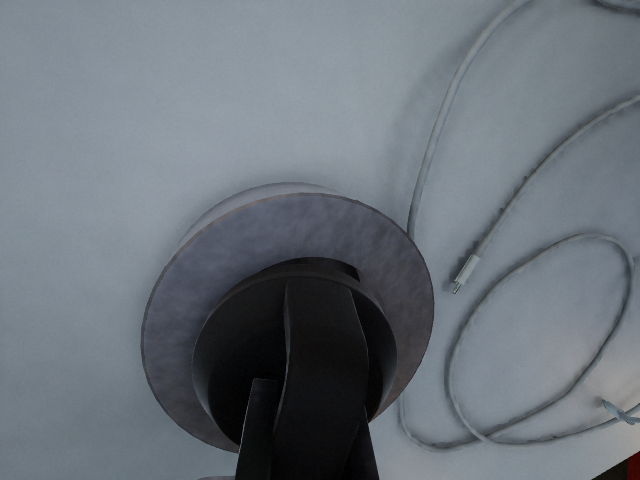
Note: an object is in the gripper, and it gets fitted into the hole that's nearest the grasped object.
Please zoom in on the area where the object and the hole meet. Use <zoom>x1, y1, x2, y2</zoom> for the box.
<zoom>80, 100, 460, 480</zoom>
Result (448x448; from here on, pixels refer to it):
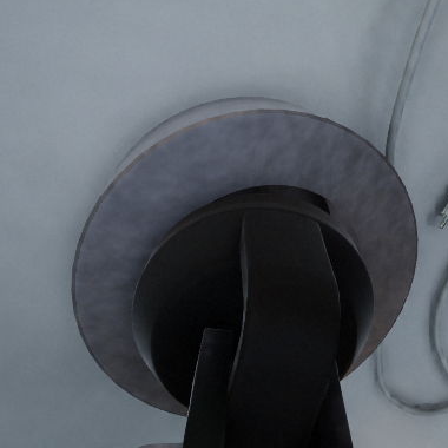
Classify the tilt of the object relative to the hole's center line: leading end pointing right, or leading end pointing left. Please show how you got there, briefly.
Leading end at [255, 294]
50 mm back along its center line: [260, 433]
If it were straight, that would be at [296, 426]
The difference has a component of 36.2 px left
At about 4.6 px/mm, that's 36.2 / 4.6 = 7.9 mm
Its back end leans asin(7.9 / 50) = 9° that way, so its leading end points right
Answer: right
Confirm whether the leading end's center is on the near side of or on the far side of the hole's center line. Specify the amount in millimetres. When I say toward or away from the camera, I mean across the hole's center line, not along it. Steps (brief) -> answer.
Leading end at [255, 294], hole at [264, 283]
Gap along the axis ≈ 7.2 mm
Pushed straight in, it lands at [252, 282]
Its miss has a component of 4.7 px to the near side
Scale that way ≈ 2.3 px/mm
Offset = 4.7 / 2.3 = 2.0 mm
Answer: 2.0 mm to the near side
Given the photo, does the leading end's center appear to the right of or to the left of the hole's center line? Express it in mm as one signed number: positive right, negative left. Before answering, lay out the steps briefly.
Leading end at [255, 294], hole at [264, 283]
Gap along the axis ≈ 7.2 mm
Pushed straight in, it lands at [252, 282]
Its miss has a component of 11.5 px left
Scale that way ≈ 2.75 px/mm
Offset = 11.5 / 2.75 = 4.2 mm
Answer: -4.2
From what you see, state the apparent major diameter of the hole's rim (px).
215
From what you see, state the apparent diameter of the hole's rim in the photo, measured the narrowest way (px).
175
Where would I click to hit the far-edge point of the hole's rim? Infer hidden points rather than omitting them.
[289, 360]
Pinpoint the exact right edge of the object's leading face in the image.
[362, 264]
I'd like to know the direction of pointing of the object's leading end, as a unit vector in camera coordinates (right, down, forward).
[-0.09, -0.29, 0.95]
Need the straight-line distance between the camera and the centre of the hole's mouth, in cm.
14.7 cm
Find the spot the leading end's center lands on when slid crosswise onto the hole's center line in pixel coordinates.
[268, 294]
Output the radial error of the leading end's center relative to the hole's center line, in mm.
4.7
